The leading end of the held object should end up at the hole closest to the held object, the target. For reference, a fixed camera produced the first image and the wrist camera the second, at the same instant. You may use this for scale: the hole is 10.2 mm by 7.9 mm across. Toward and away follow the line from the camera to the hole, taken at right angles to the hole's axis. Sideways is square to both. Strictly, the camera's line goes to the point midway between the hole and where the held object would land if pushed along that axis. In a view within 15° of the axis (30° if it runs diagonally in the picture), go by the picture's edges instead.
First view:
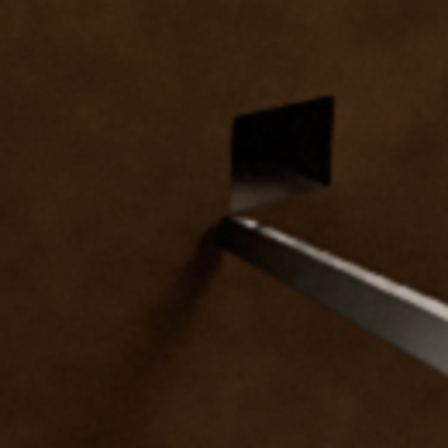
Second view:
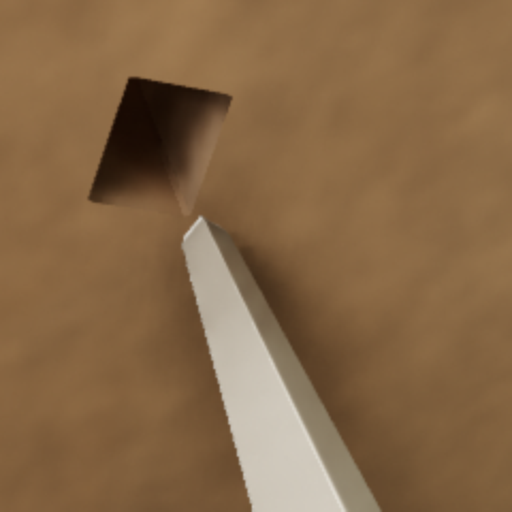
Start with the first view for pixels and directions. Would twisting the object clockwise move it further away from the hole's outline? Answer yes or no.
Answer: Yes

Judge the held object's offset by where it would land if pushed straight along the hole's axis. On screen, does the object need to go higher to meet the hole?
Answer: Yes

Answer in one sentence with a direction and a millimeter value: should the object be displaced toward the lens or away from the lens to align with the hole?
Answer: It should be displaced 2.4 mm away from the lens.

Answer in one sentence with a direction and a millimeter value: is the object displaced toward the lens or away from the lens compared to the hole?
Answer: It is displaced 2.4 mm toward the lens.
